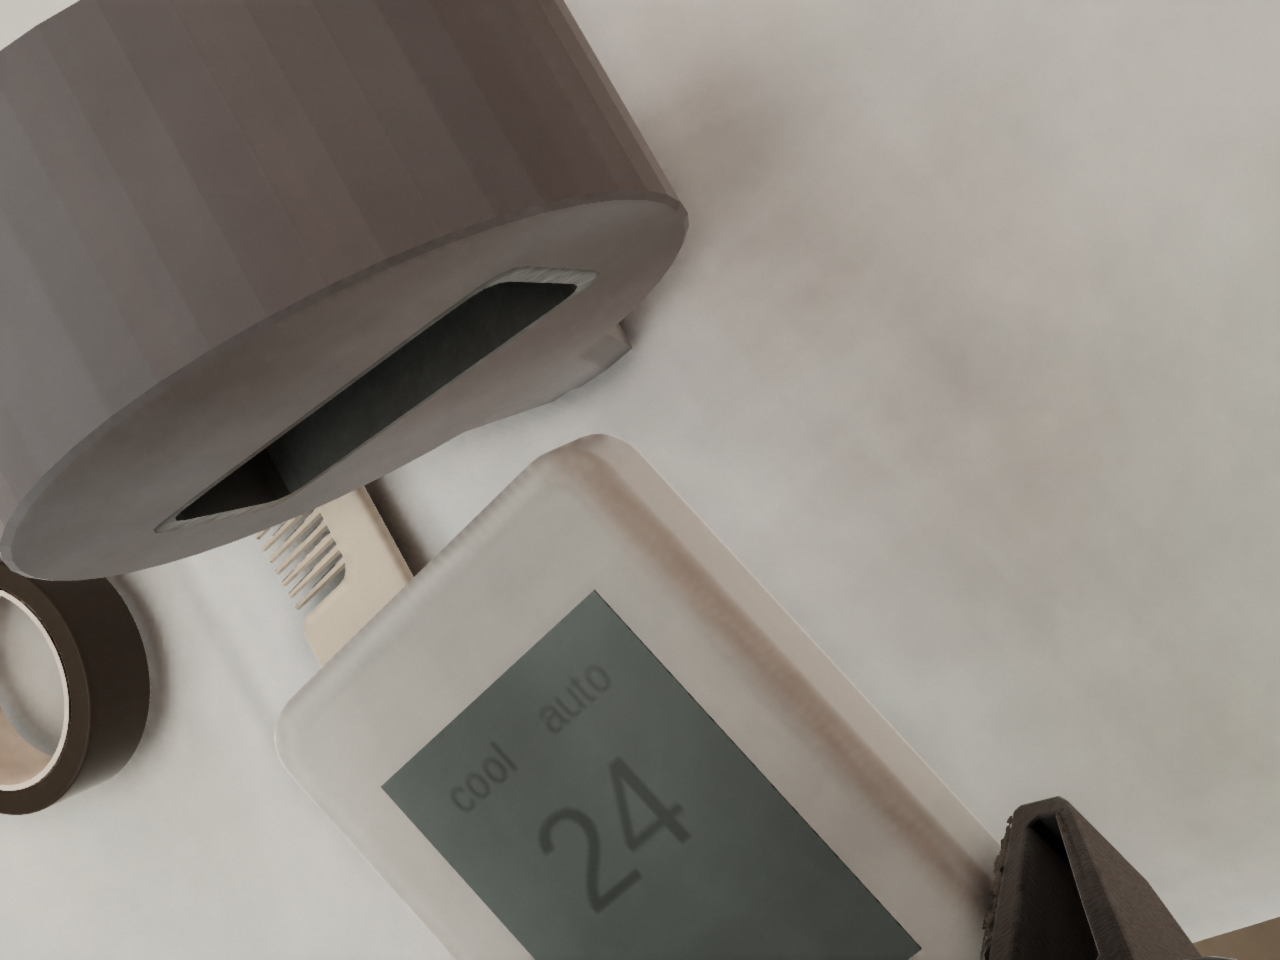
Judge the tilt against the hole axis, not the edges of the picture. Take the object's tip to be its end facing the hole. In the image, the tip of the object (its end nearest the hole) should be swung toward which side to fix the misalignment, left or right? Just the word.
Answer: right
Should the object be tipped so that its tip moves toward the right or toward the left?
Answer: Its tip should move toward the right.
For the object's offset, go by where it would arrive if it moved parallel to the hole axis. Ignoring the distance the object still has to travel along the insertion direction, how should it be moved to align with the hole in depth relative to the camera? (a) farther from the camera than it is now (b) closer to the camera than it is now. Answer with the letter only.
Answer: a
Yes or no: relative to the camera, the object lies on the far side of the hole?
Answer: No
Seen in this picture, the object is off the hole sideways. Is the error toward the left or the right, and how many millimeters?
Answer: Toward the left, 4 mm
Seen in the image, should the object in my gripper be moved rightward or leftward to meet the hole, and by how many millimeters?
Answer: Rightward, 4 mm
